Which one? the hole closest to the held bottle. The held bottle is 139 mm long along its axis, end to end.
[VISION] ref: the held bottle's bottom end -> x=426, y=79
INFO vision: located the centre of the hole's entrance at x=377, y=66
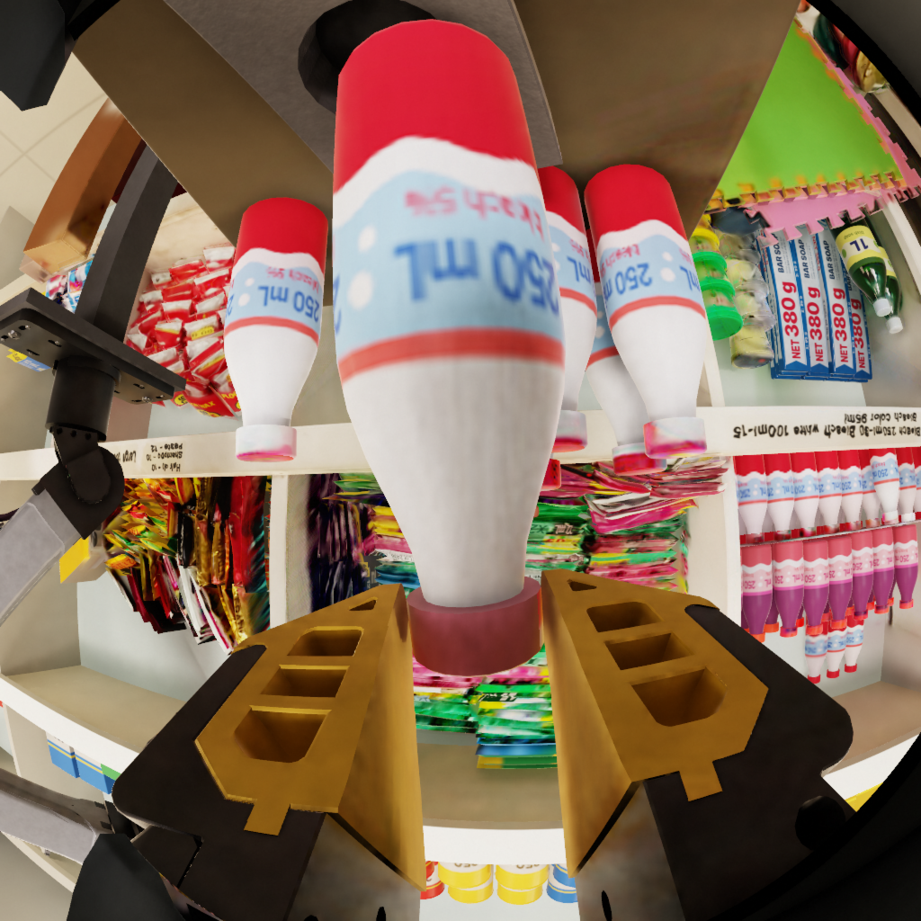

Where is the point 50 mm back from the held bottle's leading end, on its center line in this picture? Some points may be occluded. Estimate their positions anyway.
x=440, y=228
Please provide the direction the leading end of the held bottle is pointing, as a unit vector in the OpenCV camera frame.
[-0.09, -1.00, 0.01]
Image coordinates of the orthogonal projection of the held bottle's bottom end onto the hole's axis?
x=372, y=87
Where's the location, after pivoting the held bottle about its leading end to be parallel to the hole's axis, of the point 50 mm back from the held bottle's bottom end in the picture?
x=418, y=203
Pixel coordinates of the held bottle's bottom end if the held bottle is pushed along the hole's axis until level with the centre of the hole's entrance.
x=428, y=58
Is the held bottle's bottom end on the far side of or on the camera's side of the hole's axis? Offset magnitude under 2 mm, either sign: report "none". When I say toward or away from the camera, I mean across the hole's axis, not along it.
camera's side
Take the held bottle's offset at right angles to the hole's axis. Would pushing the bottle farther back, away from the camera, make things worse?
No
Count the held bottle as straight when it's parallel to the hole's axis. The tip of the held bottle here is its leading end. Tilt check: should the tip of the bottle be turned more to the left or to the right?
right
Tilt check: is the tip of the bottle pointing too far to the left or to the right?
left
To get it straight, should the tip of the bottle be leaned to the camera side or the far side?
Lean it 10° to the far side.
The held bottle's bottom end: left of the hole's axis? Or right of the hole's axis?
right
